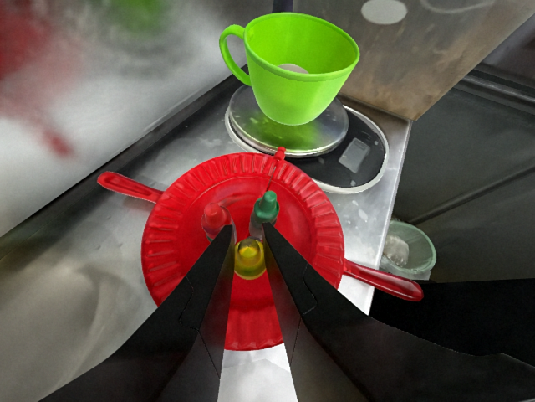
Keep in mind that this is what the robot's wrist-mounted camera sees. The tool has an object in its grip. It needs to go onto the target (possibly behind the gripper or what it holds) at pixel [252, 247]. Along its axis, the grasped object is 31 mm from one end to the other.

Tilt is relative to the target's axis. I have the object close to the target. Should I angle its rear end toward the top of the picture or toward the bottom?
Bottom
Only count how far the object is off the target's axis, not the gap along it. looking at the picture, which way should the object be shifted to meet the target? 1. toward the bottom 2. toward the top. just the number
2
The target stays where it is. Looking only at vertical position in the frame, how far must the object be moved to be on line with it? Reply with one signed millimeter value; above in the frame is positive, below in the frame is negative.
+10 mm
